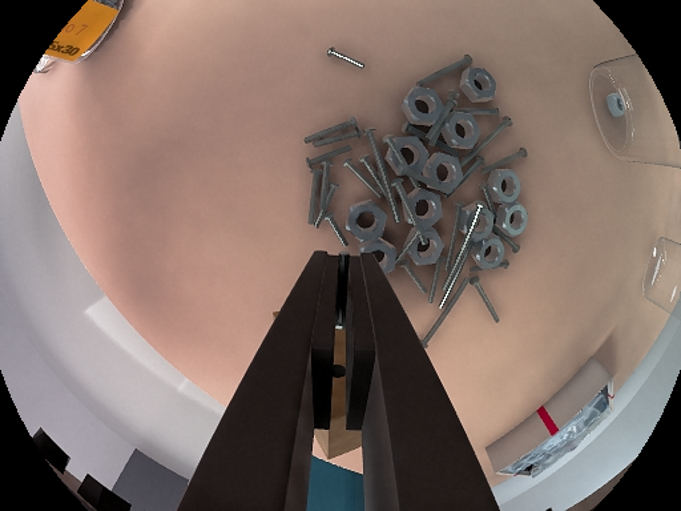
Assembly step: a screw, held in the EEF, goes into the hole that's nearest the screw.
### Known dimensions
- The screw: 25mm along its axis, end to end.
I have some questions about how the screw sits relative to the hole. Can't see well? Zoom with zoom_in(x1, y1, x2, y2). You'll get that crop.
zoom_in(220, 210, 450, 440)
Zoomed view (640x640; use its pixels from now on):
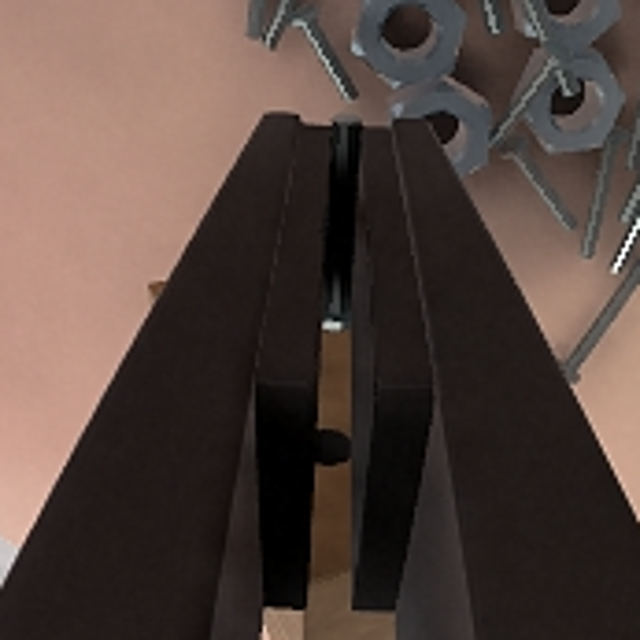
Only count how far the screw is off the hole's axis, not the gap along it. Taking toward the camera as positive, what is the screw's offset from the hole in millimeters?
2 mm
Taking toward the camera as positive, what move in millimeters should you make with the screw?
-2 mm
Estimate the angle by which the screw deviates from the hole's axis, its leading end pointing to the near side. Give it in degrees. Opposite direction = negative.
1
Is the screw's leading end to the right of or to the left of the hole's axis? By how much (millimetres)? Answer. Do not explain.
0 mm
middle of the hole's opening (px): [327, 446]
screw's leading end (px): [335, 325]
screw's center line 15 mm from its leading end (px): [342, 205]
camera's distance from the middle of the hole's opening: 9.5 cm
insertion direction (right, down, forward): [-0.04, 0.95, 0.31]
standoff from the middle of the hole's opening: 22 mm
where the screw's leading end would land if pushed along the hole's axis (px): [329, 457]
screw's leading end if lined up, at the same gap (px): [333, 315]
